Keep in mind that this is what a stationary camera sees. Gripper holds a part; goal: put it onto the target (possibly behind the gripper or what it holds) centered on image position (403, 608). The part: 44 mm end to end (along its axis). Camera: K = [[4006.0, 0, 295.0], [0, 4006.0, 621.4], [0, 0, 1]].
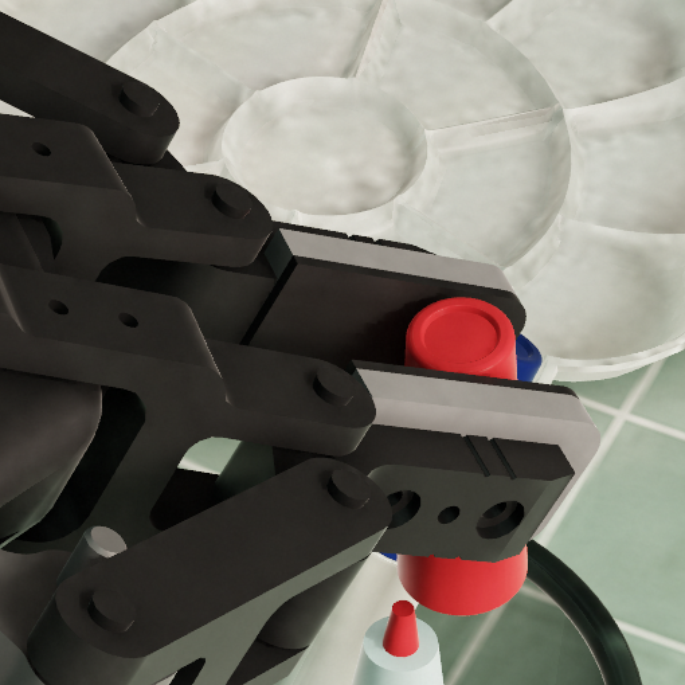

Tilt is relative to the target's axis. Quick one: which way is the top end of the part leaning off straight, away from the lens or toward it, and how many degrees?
Toward the lens, 2°
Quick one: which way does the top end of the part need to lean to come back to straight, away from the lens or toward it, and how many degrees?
Away from the lens, 2°
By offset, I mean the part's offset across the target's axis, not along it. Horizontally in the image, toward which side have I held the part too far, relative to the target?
The right.
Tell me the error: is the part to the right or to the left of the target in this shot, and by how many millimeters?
To the right, 7 millimeters
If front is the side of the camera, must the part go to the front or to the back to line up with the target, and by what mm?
To the front, 4 mm.
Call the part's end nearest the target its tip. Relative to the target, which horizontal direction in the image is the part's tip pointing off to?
Right
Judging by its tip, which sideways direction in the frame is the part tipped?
Right
